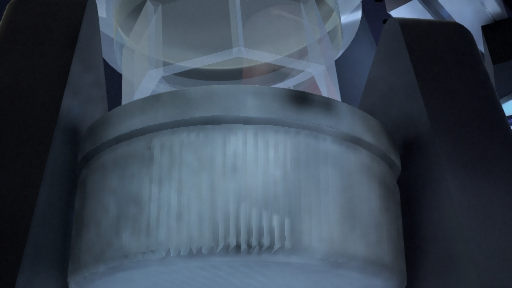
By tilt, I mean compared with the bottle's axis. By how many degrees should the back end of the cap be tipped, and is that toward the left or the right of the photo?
4°, toward the right.

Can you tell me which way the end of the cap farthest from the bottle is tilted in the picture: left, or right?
Left

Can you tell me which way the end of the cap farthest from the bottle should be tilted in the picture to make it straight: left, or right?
Right

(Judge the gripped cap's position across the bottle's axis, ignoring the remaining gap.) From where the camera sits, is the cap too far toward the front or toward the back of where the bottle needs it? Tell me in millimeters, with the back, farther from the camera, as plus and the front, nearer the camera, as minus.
-6.2 mm

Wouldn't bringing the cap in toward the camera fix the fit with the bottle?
No

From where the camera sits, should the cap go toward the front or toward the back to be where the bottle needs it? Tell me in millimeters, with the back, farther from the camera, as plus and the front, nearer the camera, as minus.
+6.2 mm
